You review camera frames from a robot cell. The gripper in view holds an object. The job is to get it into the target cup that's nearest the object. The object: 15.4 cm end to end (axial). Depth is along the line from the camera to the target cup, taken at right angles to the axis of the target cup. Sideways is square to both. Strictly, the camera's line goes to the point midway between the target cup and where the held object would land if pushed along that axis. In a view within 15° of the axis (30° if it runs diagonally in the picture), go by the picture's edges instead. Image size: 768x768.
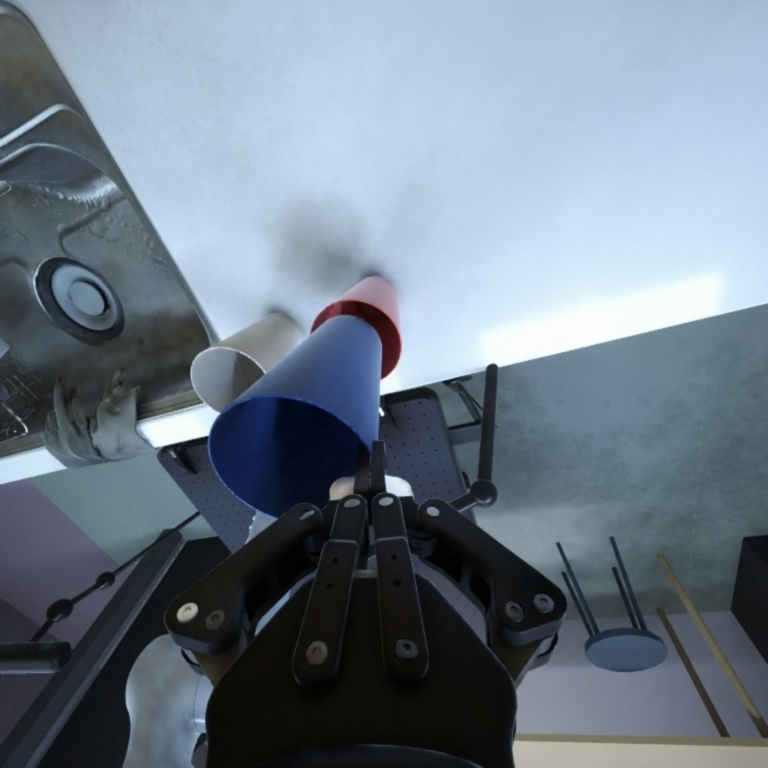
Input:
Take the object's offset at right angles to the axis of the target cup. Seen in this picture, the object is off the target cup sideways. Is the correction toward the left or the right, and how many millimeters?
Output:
Toward the right, 5 mm
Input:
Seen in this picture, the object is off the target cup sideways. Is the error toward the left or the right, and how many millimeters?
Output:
Toward the left, 5 mm
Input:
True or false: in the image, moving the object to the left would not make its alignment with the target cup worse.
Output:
False
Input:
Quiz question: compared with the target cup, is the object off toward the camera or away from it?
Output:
Toward it
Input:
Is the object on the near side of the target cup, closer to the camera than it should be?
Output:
Yes
